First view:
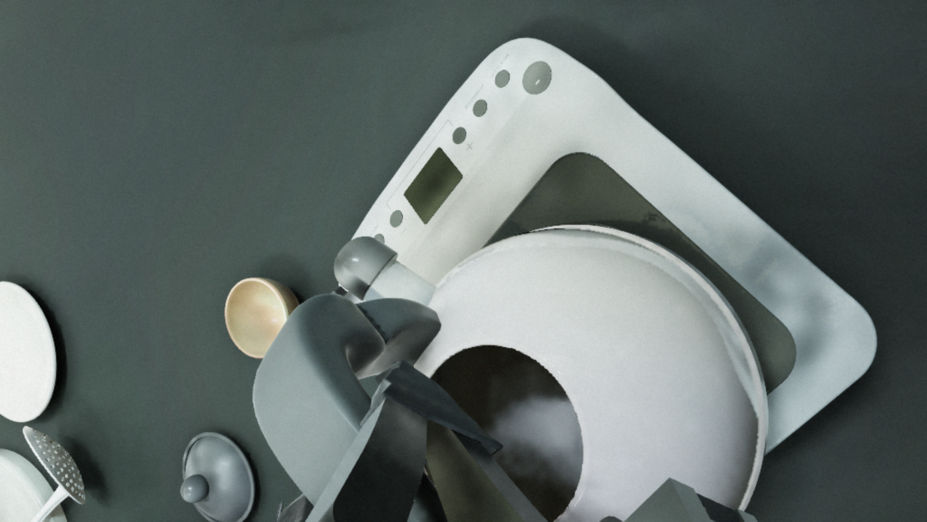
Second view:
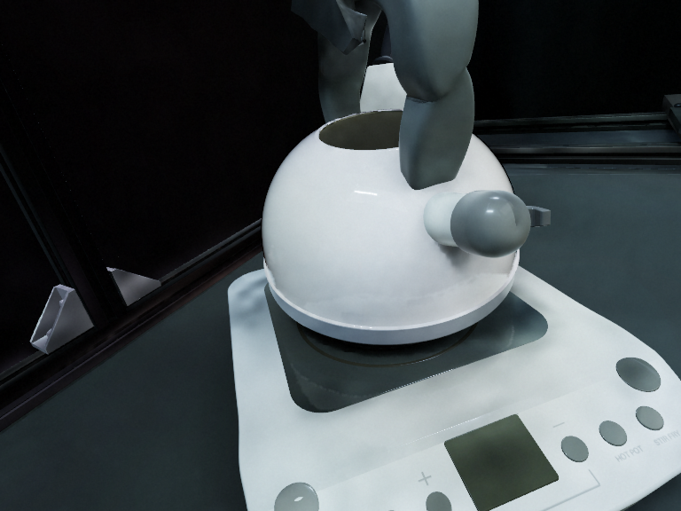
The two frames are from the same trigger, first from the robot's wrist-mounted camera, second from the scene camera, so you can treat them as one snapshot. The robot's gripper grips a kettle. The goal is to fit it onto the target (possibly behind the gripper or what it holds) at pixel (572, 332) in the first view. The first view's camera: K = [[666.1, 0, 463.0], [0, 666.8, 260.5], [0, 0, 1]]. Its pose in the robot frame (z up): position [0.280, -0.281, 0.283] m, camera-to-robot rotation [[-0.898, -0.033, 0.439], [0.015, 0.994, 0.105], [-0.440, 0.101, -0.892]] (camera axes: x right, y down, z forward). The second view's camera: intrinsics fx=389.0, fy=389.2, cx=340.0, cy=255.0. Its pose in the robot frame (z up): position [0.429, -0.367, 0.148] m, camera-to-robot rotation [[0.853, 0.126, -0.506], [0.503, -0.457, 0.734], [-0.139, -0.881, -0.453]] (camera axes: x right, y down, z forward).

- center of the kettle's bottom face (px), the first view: (581, 397)
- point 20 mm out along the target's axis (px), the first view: (556, 342)
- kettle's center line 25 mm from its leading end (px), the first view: (554, 410)
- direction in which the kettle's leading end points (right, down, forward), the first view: [0.52, 0.00, 0.86]
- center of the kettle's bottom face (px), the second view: (386, 255)
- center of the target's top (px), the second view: (387, 306)
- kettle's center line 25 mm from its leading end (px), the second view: (384, 213)
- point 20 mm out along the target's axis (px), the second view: (384, 271)
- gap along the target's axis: 17 mm
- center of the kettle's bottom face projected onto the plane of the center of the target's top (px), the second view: (388, 282)
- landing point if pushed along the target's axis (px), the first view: (594, 385)
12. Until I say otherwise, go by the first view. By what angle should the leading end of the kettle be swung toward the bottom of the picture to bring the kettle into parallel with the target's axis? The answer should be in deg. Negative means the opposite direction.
-6
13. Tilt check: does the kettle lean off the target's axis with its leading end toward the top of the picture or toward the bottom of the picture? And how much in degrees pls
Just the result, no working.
6° down
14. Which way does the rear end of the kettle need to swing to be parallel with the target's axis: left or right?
right
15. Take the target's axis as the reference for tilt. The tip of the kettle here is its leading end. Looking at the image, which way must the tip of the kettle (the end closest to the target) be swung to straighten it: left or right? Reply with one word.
left
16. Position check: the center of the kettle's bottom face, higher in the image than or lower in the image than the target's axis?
lower
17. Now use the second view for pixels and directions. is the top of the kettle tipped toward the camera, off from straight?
yes
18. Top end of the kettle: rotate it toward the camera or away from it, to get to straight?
Away
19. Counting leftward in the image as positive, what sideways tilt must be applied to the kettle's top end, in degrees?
2°
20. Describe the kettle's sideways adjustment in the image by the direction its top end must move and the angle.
Left, 2°
